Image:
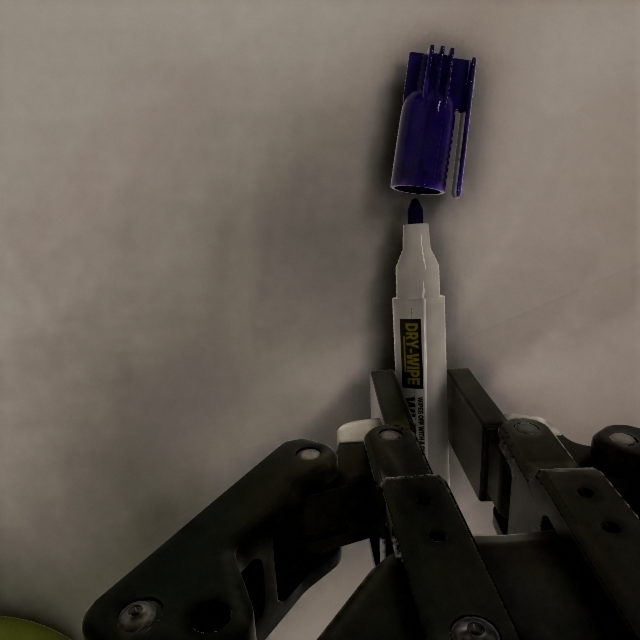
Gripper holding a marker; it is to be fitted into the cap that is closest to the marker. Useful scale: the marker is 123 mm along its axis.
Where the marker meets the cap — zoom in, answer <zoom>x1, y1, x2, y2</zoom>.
<zoom>340, 140, 480, 280</zoom>
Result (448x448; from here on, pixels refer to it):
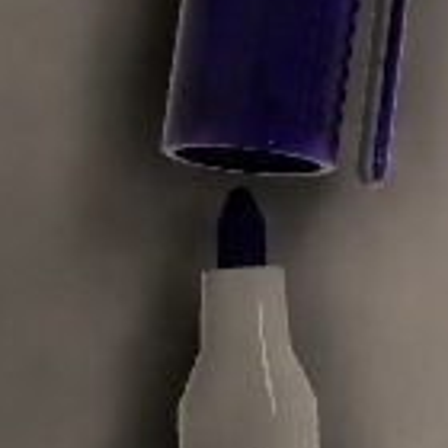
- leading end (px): (239, 185)
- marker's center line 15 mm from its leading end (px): (245, 353)
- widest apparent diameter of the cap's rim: 149 px
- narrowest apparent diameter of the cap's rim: 24 px
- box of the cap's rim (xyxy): [173, 145, 321, 174]
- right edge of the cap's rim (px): (321, 168)
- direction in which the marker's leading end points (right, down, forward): [-0.05, -0.99, -0.10]
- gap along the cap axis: 2.3 mm
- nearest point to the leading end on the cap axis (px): (243, 186)
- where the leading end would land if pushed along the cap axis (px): (243, 159)
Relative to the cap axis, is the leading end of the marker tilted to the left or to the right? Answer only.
left
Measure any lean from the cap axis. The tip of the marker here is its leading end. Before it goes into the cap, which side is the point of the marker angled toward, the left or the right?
It's angled toward the left.
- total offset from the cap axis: 0.4 mm
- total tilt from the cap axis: 10.5°
